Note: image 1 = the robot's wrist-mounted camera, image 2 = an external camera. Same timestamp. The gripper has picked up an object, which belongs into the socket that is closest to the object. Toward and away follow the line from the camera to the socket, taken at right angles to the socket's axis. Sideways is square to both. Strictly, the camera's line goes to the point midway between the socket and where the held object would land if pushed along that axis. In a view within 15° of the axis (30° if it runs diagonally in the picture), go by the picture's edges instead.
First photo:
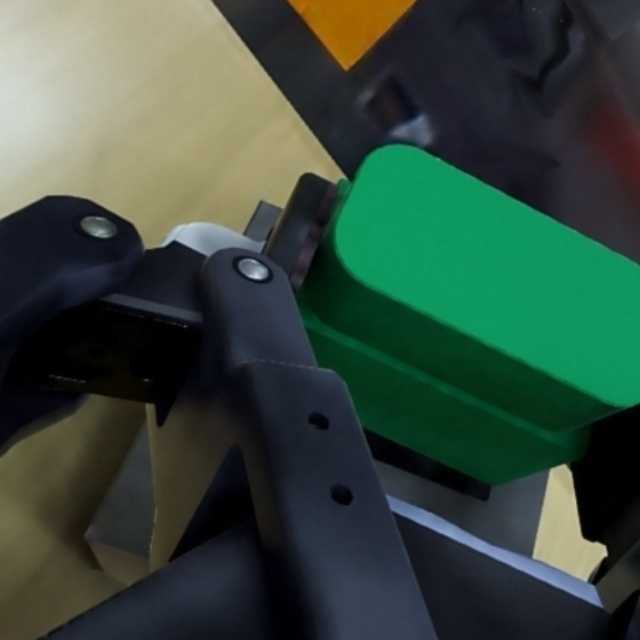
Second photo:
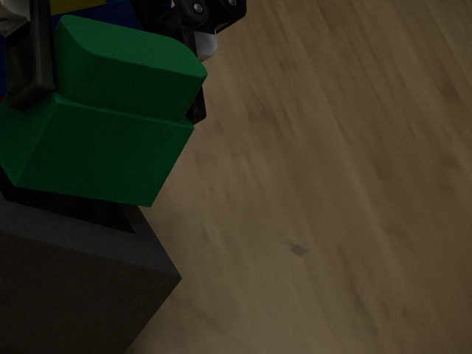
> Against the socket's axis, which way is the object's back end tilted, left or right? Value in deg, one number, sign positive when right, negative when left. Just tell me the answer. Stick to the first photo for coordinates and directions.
7

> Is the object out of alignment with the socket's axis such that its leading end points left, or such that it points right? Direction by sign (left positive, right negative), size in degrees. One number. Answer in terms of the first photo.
7

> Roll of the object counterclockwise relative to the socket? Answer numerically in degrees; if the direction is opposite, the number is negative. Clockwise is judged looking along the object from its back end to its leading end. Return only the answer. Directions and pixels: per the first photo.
-1

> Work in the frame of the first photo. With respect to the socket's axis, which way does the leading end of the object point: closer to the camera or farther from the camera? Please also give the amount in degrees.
Farther, 2°

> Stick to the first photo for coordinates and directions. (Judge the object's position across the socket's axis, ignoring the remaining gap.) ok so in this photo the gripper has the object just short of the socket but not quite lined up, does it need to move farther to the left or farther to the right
farther to the left

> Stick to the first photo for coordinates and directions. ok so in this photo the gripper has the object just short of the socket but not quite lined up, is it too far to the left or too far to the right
too far to the right

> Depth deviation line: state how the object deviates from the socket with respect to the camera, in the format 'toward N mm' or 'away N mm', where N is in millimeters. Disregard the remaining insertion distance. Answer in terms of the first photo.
away 2 mm
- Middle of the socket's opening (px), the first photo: [378, 388]
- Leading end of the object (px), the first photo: [396, 370]
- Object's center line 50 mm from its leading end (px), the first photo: [490, 291]
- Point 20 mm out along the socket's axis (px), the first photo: [398, 355]
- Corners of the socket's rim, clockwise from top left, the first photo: [277, 281], [518, 377], [487, 503], [221, 400]
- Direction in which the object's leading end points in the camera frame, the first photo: [-0.34, 0.38, 0.86]
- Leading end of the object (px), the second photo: [68, 173]
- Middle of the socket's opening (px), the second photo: [56, 189]
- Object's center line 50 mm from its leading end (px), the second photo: [125, 64]
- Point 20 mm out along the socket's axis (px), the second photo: [85, 150]
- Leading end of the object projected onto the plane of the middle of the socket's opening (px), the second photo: [54, 191]
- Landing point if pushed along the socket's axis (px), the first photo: [387, 384]
